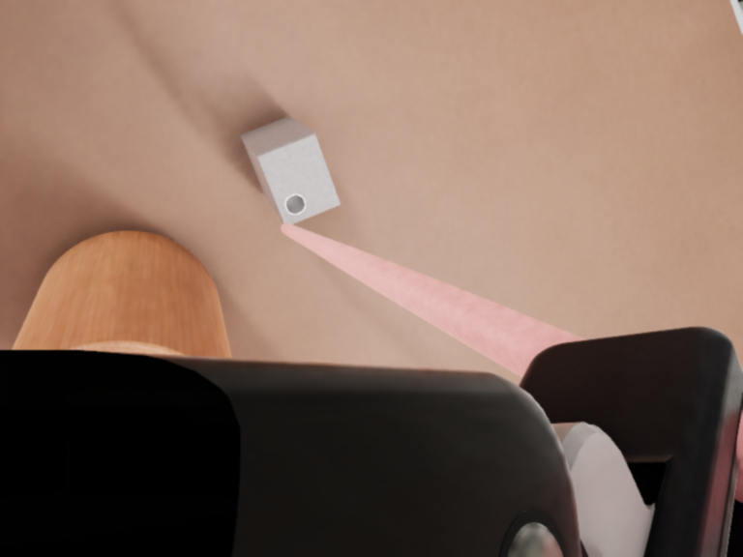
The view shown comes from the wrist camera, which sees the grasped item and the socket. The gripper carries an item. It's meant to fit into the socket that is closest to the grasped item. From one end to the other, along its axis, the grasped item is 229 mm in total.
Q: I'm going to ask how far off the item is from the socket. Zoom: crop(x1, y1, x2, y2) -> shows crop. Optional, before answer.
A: crop(220, 190, 320, 290)
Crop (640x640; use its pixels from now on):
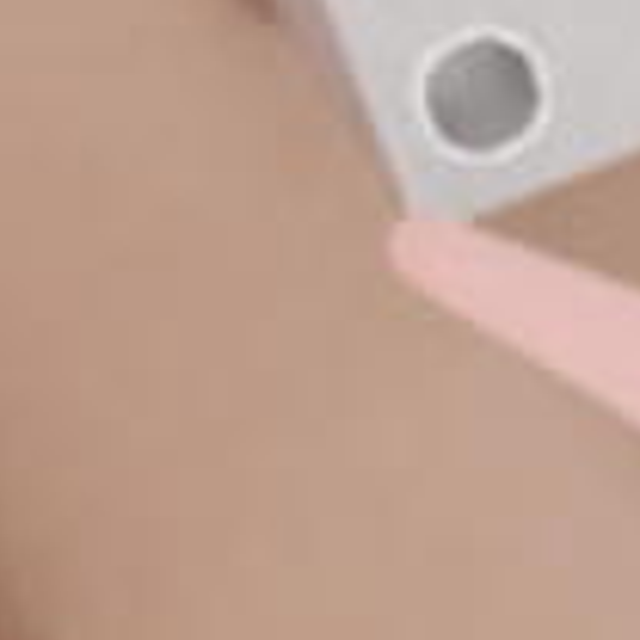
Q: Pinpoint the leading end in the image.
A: (416, 244)
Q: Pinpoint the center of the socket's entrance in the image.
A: (482, 95)
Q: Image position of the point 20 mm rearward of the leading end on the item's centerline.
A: (493, 282)
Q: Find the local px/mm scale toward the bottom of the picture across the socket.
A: 15.9
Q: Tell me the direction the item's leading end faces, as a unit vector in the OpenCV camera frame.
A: [-0.32, -0.17, 0.93]
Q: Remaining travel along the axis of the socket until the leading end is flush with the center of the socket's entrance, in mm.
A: 17 mm
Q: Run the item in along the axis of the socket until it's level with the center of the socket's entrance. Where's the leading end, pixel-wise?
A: (371, 172)
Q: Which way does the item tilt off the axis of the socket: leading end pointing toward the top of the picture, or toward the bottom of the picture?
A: down
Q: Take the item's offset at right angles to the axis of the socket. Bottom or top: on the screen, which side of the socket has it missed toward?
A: bottom
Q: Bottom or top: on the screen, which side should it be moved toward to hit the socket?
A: top
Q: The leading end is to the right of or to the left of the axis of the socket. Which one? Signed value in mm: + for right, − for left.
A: -7
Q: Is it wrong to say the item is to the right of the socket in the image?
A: Yes
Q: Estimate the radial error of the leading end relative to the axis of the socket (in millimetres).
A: 8
